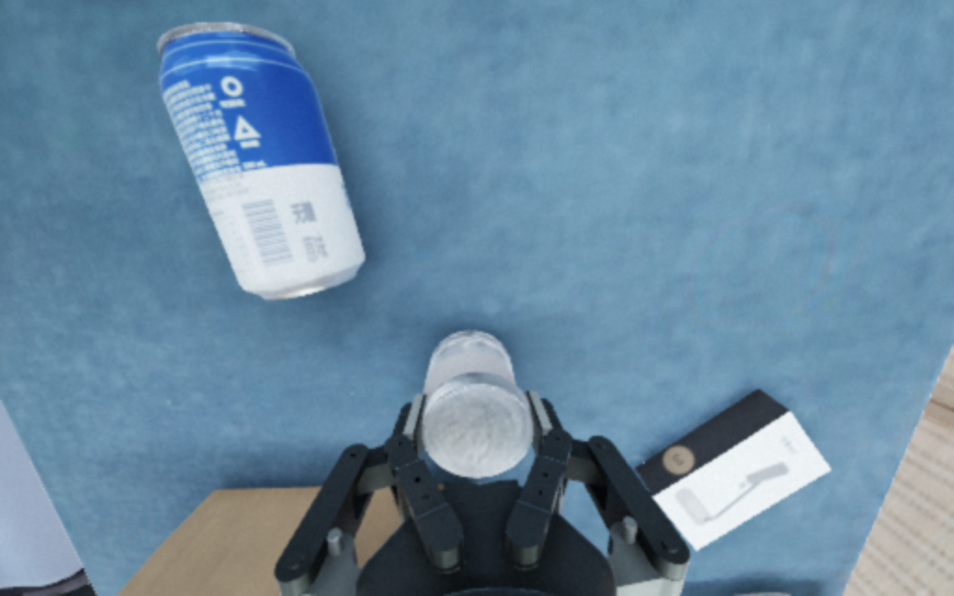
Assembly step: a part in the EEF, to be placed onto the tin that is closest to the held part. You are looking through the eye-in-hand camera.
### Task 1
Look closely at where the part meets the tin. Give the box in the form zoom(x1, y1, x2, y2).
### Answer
zoom(390, 300, 580, 490)
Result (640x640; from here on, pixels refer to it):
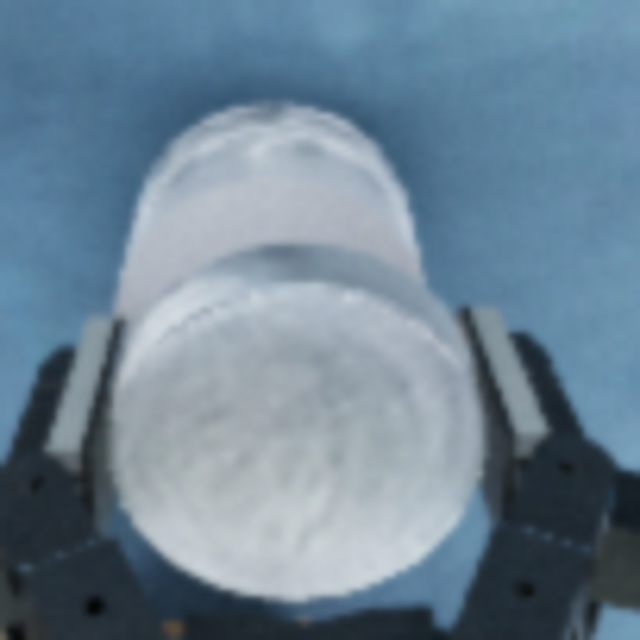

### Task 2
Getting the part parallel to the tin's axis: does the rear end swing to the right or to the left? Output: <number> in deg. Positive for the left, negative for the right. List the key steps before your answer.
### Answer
Leading end at (296, 402)
10 mm back along its center line: (297, 441)
If it were straight, that would be at (296, 441)
The difference has a component of 1.1 px to the right
At about 6.18 px/mm, that's 1.1 / 6.18 = 0.2 mm
Its rear end leans asin(0.2 / 10) = 1° that way, so its leading end points to the left
Answer: 1

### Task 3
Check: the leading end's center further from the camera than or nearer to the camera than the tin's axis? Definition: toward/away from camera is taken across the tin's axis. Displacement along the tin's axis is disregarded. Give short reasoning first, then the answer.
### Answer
Leading end at (296, 402), tin at (272, 319)
Gap along the axis ≈ 19.3 mm
Pushed straight on, it lands at (294, 336)
Its miss has a component of 16.5 px further from the camera
Scale that way ≈ 4.67 px/mm
Offset = 16.5 / 4.67 = 3.5 mm
Answer: further

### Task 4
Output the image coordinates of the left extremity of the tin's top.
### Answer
(113, 321)
